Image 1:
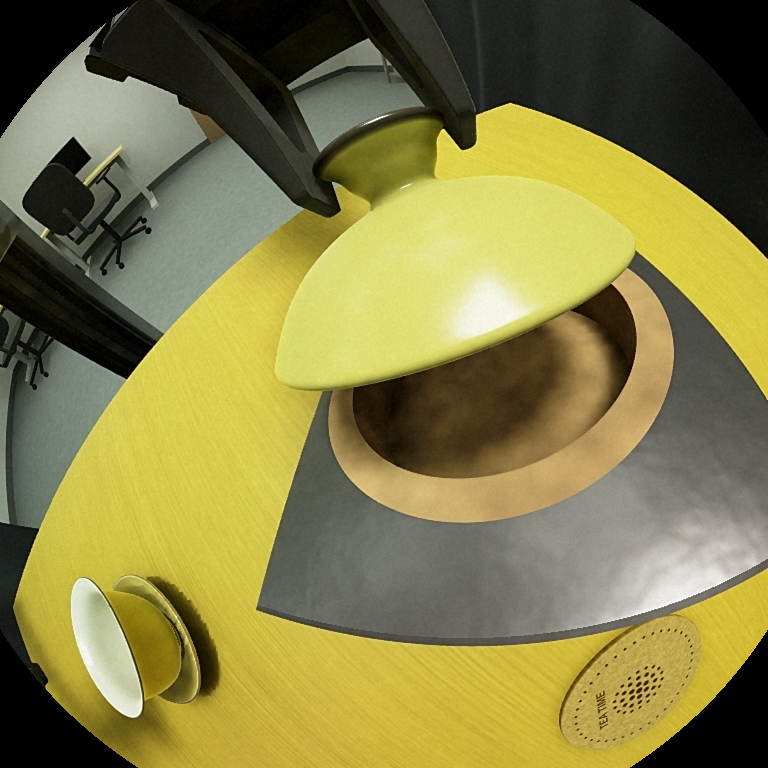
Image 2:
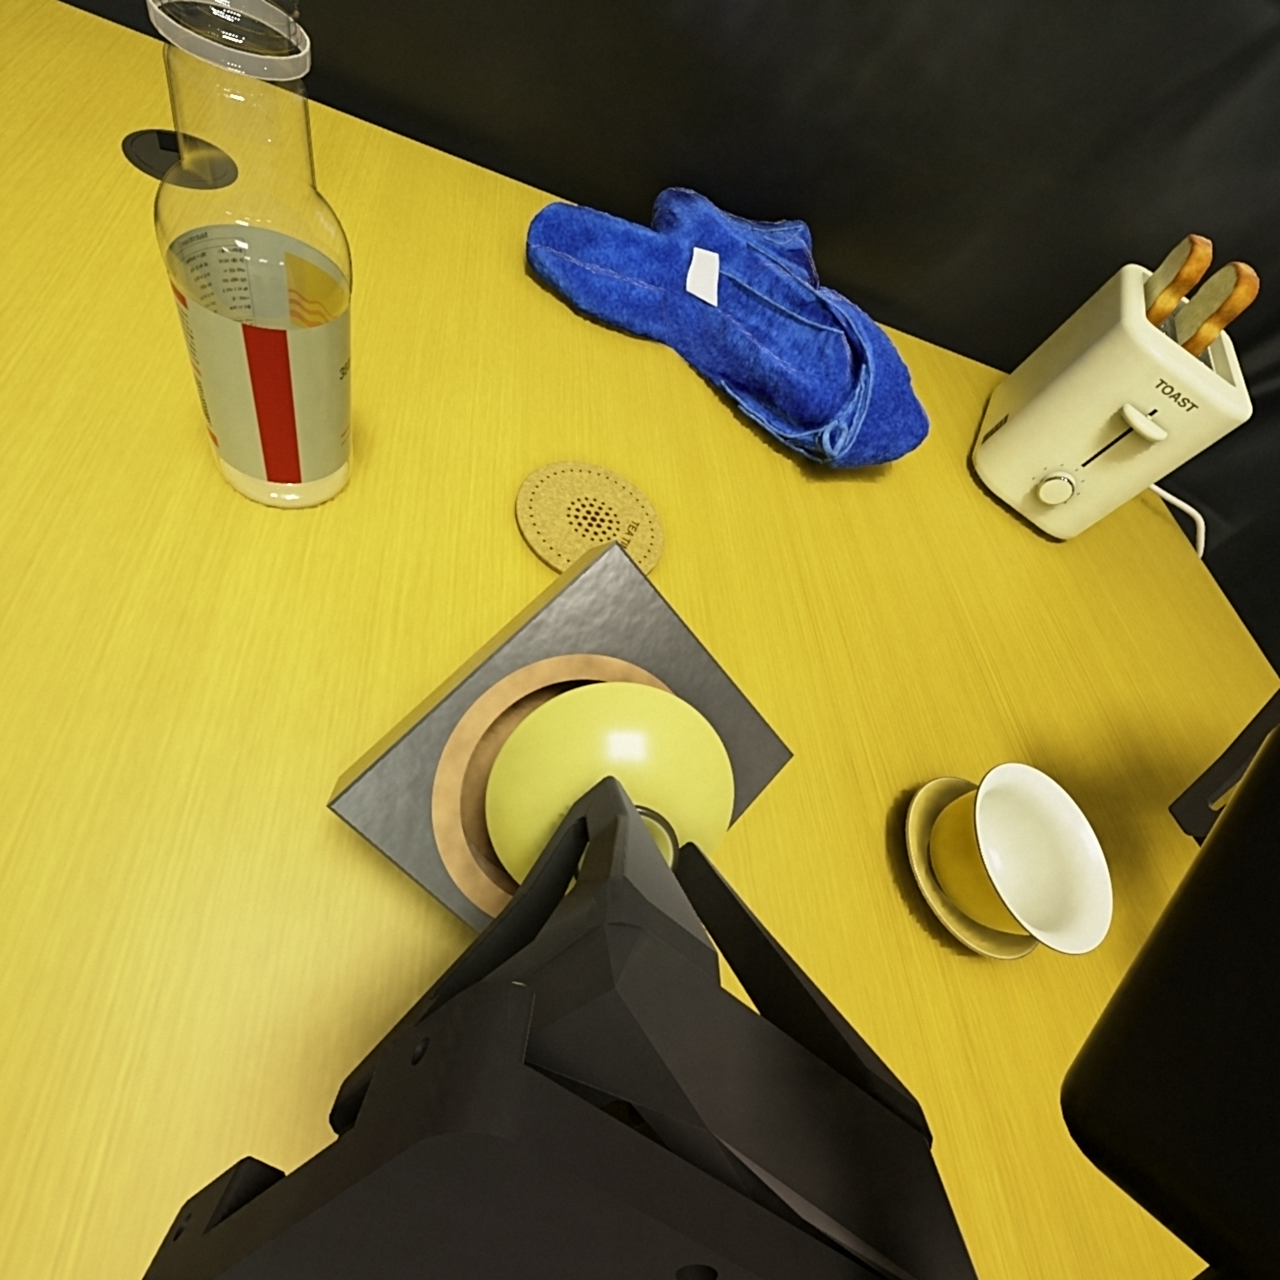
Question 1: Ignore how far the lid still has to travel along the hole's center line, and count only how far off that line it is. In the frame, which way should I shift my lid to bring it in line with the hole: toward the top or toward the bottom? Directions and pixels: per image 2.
bottom
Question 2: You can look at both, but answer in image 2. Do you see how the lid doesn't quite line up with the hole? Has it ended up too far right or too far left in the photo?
It's ended up too far right.
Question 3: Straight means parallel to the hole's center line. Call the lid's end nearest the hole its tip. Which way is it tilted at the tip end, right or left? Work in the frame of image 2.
right
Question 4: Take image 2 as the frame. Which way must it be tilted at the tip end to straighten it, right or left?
left
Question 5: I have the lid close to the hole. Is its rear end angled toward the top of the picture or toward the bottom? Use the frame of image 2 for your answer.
Bottom
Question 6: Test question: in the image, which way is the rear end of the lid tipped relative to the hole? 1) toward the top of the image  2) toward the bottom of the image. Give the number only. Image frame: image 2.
2
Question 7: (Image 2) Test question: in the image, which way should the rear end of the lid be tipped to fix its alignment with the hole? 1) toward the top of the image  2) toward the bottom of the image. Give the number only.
1
